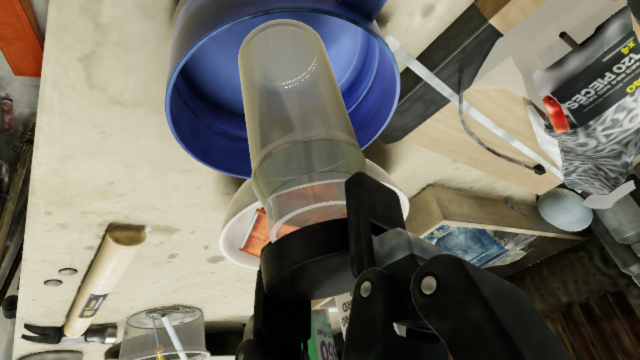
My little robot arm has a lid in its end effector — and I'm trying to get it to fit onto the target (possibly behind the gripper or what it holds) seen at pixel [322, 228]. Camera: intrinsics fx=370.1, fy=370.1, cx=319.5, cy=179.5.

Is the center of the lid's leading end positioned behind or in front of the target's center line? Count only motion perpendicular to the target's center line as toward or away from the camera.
behind

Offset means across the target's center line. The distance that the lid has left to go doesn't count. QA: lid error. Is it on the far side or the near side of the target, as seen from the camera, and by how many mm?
Far side, 2 mm

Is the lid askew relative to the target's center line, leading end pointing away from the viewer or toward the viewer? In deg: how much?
toward, 1°

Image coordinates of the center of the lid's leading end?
[327, 249]

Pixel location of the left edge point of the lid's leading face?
[262, 265]

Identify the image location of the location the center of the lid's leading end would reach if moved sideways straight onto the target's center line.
[326, 247]

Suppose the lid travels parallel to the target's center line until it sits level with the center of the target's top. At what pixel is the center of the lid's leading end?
[322, 230]
